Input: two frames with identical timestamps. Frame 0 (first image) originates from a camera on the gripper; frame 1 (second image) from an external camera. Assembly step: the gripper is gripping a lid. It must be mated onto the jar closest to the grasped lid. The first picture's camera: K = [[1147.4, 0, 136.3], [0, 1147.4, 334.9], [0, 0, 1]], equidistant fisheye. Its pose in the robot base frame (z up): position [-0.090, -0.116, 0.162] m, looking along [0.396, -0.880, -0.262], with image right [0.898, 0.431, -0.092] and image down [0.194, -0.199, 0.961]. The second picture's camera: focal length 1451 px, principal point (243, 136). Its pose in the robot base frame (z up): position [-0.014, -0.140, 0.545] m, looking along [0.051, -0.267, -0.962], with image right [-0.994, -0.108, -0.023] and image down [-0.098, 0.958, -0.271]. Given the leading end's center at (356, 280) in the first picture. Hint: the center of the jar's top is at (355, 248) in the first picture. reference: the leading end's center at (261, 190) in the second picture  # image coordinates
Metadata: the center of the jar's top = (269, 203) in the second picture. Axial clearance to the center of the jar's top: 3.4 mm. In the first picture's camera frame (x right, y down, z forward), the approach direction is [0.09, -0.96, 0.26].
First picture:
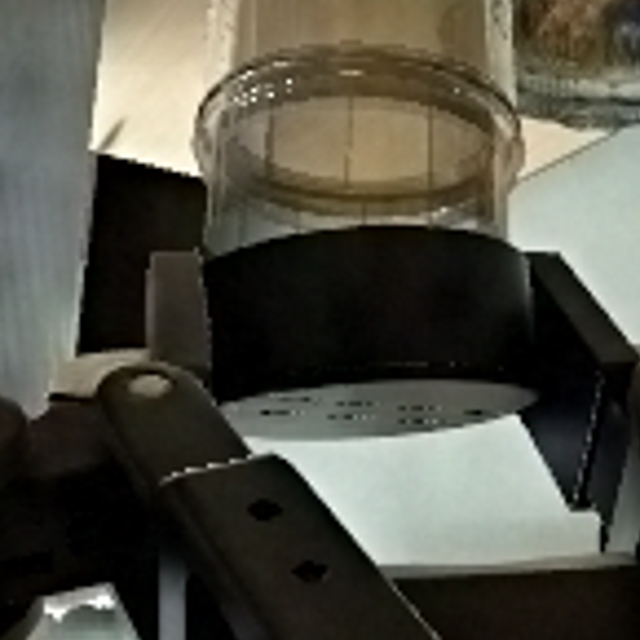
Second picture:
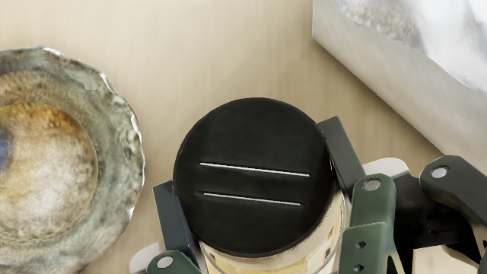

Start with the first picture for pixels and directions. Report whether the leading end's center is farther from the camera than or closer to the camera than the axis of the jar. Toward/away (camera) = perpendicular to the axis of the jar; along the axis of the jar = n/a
Farther
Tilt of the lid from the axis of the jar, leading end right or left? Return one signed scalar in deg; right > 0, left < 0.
-6
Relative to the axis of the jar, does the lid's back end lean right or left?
Right
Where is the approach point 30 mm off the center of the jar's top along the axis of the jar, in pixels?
(346, 457)
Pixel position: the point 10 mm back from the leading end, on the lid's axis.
(361, 347)
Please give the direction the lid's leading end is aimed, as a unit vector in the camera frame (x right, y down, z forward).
[-0.02, -0.97, 0.24]
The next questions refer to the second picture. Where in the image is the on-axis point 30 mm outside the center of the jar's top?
(268, 180)
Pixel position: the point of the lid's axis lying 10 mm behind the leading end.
(257, 183)
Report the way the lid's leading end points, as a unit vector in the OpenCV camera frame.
[0.14, 0.26, 0.96]
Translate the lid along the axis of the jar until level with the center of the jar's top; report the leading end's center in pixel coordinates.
(262, 193)
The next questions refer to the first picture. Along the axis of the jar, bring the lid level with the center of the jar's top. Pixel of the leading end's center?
(357, 257)
